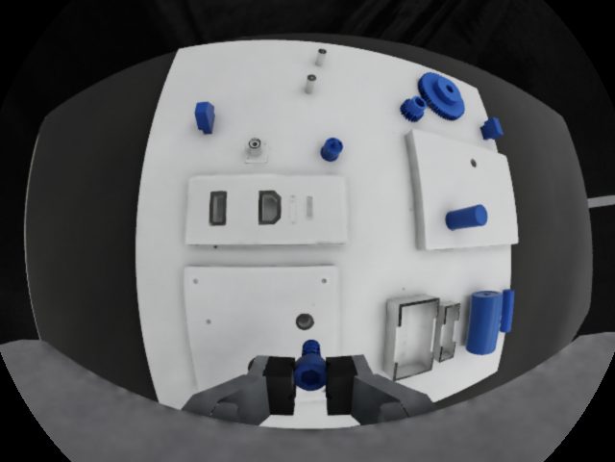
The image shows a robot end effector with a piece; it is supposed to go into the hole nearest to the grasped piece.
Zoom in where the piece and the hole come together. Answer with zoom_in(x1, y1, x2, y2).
zoom_in(240, 280, 360, 400)
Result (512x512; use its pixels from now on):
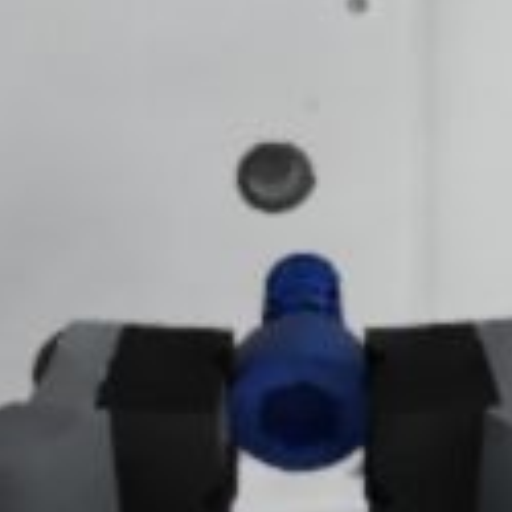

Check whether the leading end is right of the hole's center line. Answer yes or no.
no

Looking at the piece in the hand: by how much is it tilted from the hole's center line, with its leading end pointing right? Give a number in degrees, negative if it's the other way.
9

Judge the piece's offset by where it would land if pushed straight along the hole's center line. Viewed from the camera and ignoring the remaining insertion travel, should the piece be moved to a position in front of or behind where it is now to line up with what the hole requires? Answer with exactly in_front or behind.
behind
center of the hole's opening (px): [275, 178]
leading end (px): [303, 283]
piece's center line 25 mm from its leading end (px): [299, 395]
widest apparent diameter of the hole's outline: 54 px
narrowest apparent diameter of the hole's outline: 49 px
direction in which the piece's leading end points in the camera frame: [0.03, 0.08, 1.00]
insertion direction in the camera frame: [-0.13, 0.09, 0.99]
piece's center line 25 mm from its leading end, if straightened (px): [343, 391]
